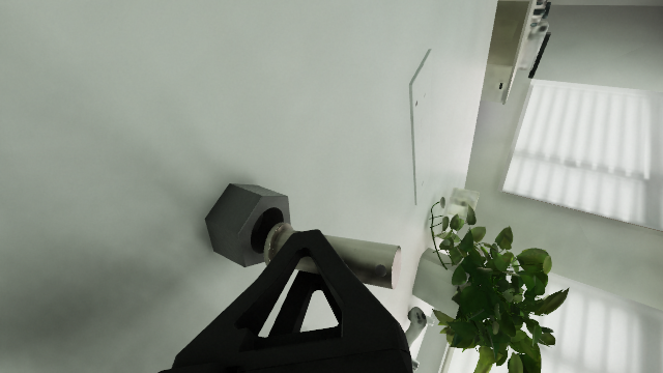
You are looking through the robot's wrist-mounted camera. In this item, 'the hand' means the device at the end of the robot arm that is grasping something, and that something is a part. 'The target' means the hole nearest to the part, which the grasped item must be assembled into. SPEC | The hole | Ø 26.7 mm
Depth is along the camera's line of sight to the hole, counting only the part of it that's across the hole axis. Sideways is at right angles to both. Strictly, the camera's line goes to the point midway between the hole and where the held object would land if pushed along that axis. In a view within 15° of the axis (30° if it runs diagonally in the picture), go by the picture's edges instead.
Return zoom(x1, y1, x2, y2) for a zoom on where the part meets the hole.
zoom(180, 93, 460, 373)
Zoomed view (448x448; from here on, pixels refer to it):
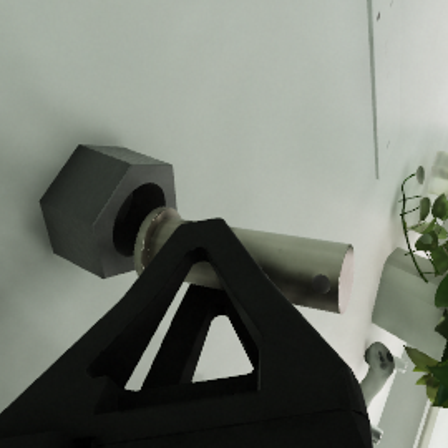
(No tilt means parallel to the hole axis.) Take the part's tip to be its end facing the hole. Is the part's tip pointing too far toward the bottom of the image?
Yes
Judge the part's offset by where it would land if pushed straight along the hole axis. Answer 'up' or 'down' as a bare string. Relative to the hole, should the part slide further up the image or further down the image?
up
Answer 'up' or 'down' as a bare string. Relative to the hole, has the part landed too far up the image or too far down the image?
down
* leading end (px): (157, 245)
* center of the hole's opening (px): (140, 219)
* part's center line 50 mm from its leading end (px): (300, 270)
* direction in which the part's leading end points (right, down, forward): [-0.91, -0.07, 0.41]
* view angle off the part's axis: 57 deg
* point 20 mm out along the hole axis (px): (187, 240)
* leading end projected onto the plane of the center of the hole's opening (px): (133, 234)
